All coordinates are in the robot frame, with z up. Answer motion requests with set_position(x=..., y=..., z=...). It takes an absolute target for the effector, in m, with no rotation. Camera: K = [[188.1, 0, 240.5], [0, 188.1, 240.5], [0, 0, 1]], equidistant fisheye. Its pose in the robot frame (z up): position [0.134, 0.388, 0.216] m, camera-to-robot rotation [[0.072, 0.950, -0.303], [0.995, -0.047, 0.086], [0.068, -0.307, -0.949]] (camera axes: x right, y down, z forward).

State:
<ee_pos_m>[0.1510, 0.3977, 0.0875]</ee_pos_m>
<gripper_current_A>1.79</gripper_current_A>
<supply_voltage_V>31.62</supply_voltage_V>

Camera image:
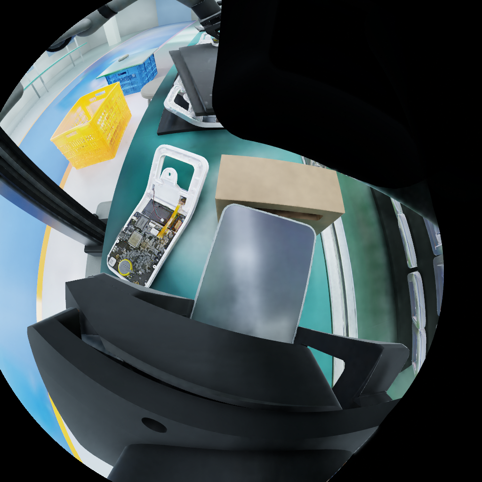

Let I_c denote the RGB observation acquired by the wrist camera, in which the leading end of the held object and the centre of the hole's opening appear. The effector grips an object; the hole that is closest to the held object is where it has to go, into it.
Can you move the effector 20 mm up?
set_position(x=0.1510, y=0.3977, z=0.1075)
